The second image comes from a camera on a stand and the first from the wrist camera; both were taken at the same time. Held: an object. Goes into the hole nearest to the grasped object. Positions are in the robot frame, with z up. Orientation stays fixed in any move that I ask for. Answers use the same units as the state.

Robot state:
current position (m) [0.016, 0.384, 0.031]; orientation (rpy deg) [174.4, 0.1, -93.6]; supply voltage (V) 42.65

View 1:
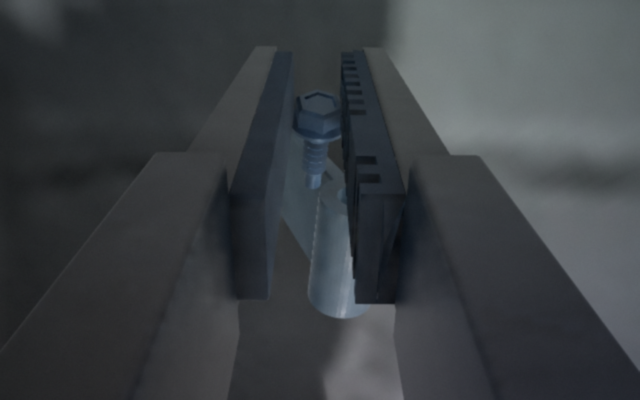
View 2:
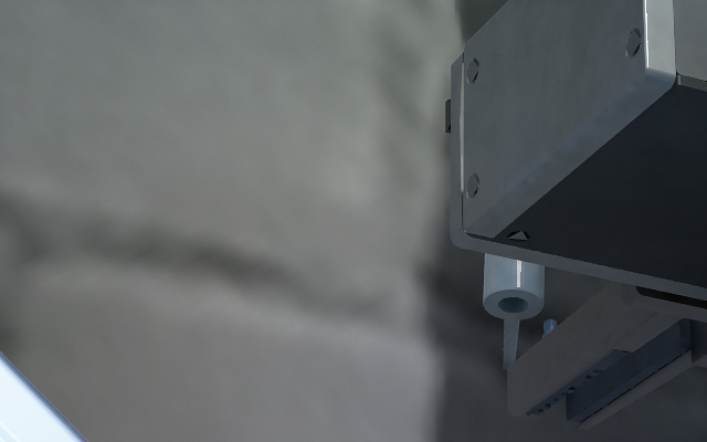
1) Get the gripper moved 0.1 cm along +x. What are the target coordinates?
[0.017, 0.384, 0.031]
